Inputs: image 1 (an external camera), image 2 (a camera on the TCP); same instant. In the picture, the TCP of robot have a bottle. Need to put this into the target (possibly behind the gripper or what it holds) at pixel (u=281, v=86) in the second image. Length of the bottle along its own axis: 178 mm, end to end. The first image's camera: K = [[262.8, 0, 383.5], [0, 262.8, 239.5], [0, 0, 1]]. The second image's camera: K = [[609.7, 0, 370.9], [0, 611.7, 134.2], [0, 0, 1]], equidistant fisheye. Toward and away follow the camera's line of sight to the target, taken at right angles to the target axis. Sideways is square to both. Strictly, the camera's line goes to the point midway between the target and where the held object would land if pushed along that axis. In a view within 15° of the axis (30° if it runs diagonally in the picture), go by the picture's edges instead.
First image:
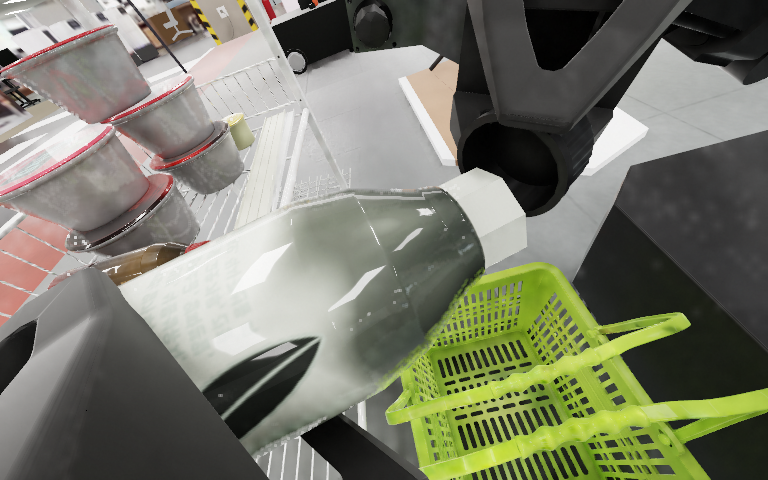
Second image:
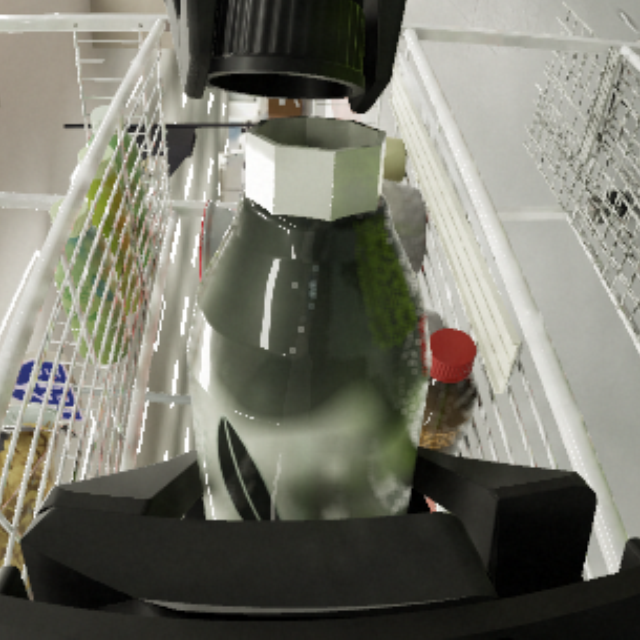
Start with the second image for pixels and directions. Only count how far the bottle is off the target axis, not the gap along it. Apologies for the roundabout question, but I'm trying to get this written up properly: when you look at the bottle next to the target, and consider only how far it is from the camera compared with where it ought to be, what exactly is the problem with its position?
It's too close to the camera

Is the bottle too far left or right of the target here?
right

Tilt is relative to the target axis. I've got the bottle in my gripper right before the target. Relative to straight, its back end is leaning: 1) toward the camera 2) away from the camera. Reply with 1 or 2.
2
